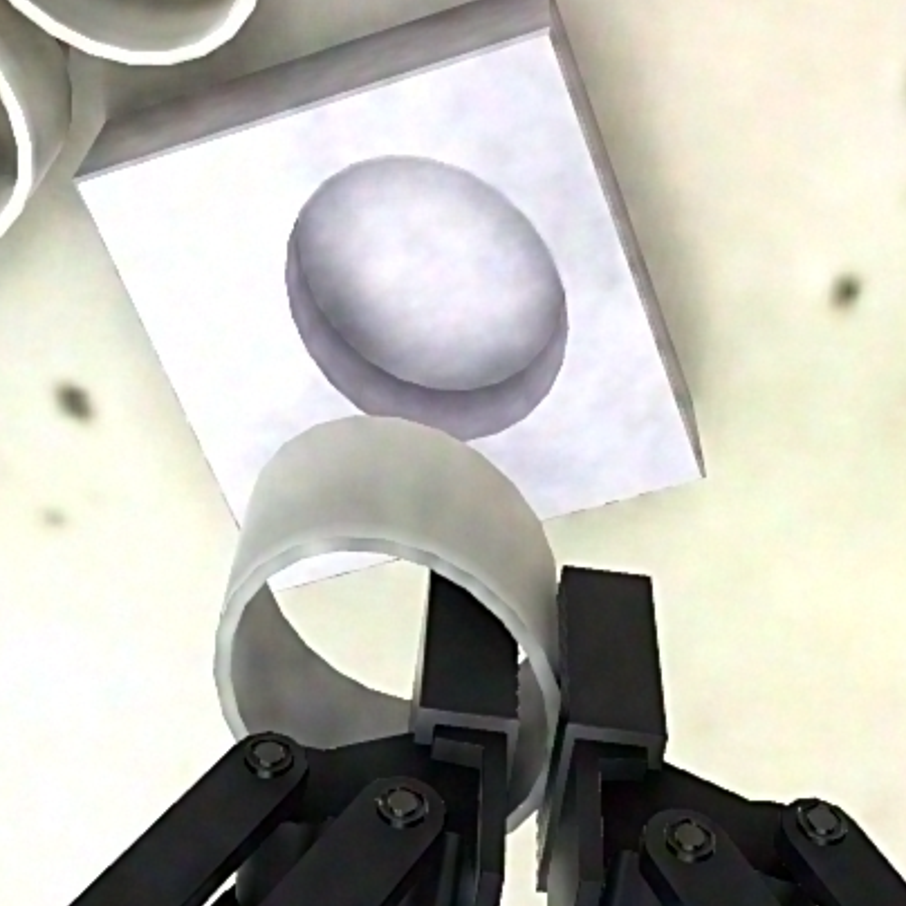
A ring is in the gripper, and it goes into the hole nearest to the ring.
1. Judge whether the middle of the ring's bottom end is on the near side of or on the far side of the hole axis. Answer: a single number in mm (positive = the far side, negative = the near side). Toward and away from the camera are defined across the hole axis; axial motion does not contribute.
10.5
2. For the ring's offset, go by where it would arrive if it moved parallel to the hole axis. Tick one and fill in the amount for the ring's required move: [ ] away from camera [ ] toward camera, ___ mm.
Toward camera, 10.5 mm
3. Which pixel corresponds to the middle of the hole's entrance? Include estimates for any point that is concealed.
(426, 303)
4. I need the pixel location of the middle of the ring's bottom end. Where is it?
(402, 568)
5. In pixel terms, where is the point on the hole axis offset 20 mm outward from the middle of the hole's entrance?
(417, 402)
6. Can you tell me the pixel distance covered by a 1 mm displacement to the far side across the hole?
8.2
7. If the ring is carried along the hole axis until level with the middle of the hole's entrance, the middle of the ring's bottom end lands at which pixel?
(419, 386)
